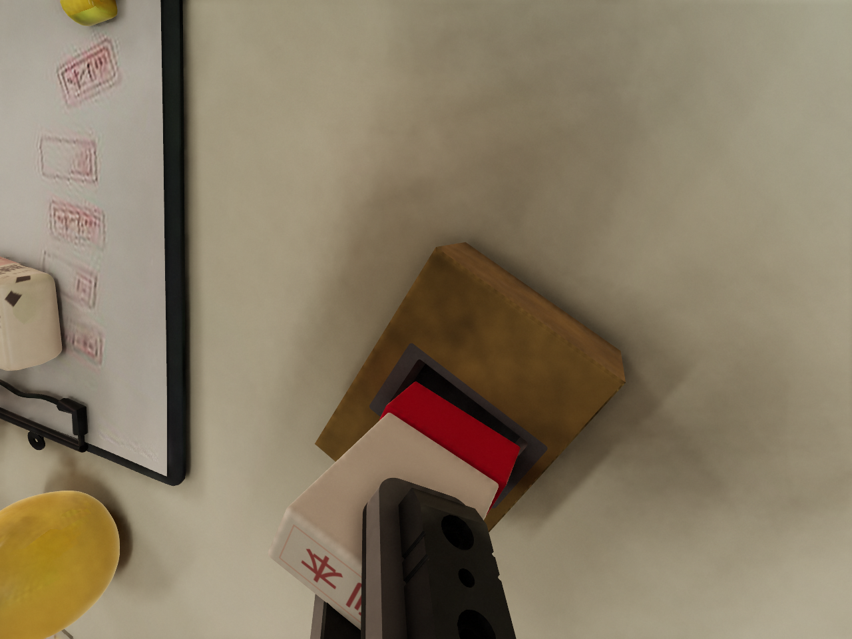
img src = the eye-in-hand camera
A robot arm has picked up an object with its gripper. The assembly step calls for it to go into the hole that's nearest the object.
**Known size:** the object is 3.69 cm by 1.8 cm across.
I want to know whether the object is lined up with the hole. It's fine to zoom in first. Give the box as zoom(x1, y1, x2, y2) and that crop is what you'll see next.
zoom(260, 219, 680, 639)
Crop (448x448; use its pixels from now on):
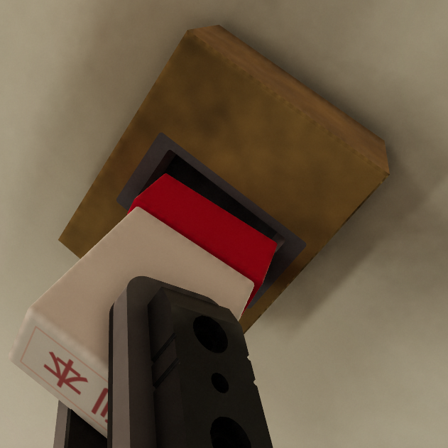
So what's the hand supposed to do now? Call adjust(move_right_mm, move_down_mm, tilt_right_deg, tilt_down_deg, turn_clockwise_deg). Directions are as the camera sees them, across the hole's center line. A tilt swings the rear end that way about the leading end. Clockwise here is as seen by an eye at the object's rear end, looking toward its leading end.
adjust(-2.0, -0.5, 1, 0, 7)
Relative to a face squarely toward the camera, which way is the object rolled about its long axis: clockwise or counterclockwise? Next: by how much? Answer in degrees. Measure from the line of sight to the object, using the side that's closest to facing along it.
counterclockwise, 5.3°
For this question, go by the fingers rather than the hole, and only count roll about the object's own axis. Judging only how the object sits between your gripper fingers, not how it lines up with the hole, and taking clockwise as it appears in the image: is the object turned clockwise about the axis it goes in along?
No
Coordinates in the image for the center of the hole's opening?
[205, 221]
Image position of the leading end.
[206, 230]
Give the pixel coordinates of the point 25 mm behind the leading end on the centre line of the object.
[174, 275]
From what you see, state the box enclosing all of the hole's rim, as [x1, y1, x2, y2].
[131, 148, 286, 292]
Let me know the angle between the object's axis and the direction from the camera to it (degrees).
31.3°
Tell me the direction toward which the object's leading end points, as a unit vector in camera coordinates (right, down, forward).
[0.36, -0.20, 0.91]
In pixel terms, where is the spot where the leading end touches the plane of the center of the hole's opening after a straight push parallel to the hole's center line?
[211, 223]
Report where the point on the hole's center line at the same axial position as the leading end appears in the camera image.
[200, 227]
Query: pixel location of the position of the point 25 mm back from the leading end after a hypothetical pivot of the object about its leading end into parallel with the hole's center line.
[176, 275]
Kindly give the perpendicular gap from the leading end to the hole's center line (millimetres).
2.0 mm
